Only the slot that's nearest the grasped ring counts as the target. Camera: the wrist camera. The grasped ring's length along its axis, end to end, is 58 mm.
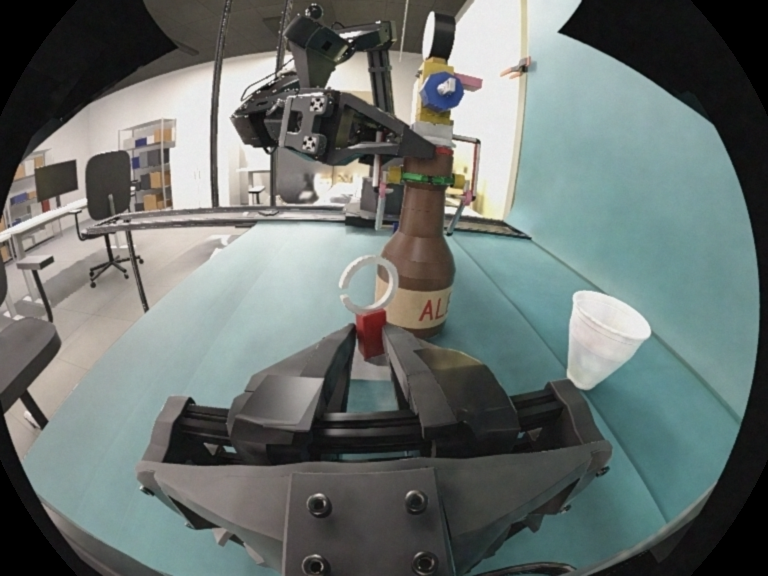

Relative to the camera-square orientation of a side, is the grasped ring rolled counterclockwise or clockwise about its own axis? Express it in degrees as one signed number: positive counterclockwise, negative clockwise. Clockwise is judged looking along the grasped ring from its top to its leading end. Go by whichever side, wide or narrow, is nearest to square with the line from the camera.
24

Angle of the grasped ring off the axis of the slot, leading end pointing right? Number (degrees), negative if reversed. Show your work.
Leading end at (372, 352)
50 mm back along its center line: (369, 271)
If it were straight, that would be at (378, 271)
The difference has a component of 9.2 px left
At about 2.04 px/mm, that's 9.2 / 2.04 = 4.5 mm
Its top leans asin(4.5 / 50) = 5° that way, so its leading end points right
Answer: 5

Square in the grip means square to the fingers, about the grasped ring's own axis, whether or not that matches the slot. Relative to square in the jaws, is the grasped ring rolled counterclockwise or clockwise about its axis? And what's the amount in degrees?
24° counterclockwise

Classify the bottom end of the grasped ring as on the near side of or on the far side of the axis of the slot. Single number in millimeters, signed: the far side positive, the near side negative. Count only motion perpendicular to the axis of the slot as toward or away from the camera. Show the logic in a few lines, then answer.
Leading end at (372, 352), slot at (388, 359)
Gap along the axis ≈ 7.7 mm
Pushed straight in, it lands at (371, 362)
Its miss has a component of 3.7 px to the near side
Scale that way ≈ 1.08 px/mm
Offset = 3.7 / 1.08 = 3.4 mm
Answer: -3.4
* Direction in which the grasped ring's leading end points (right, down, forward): [0.02, 0.90, 0.44]
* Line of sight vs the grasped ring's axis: 51°
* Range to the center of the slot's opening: 17.5 cm
